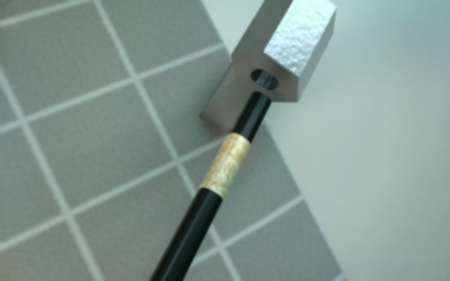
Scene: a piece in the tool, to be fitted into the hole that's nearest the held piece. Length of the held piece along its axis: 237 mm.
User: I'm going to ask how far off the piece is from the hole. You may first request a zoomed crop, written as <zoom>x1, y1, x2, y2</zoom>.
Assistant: <zoom>180, 40, 330, 190</zoom>
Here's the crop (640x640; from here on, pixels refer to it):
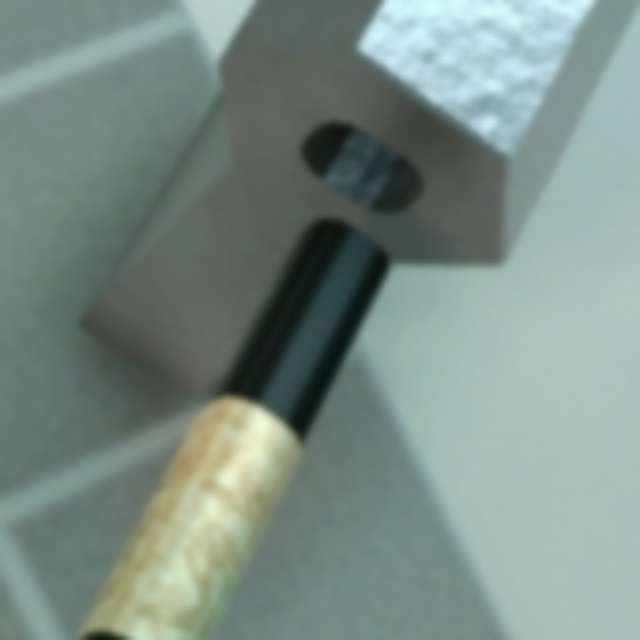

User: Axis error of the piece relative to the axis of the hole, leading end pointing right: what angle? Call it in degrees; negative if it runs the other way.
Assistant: -1

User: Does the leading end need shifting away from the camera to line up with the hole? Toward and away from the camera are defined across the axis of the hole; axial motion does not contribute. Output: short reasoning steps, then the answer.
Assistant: Leading end at (345, 249), hole at (361, 168)
Gap along the axis ≈ 6.0 mm
Pushed straight in, it lands at (378, 190)
Its miss has a component of 10.3 px away from the camera
Scale that way ≈ 6.77 px/mm
Offset = 10.3 / 6.77 = 1.5 mm
Final answer: No

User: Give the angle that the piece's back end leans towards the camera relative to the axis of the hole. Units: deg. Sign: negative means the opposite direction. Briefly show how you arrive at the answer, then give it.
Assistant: If it were straight, the piece would be seen about 61° from end-on
It's seen about 51° from end-on
Its back end leans 61 - 51 = 10° towards the camera, so its leading end points away from the camera
Final answer: 10

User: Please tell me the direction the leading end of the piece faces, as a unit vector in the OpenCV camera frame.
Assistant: [0.40, -0.74, 0.53]

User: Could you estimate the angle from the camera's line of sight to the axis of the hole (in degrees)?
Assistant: 59

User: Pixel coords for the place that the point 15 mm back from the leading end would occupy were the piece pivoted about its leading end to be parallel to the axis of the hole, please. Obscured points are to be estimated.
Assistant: (258, 407)

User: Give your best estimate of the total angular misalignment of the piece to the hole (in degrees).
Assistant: 10
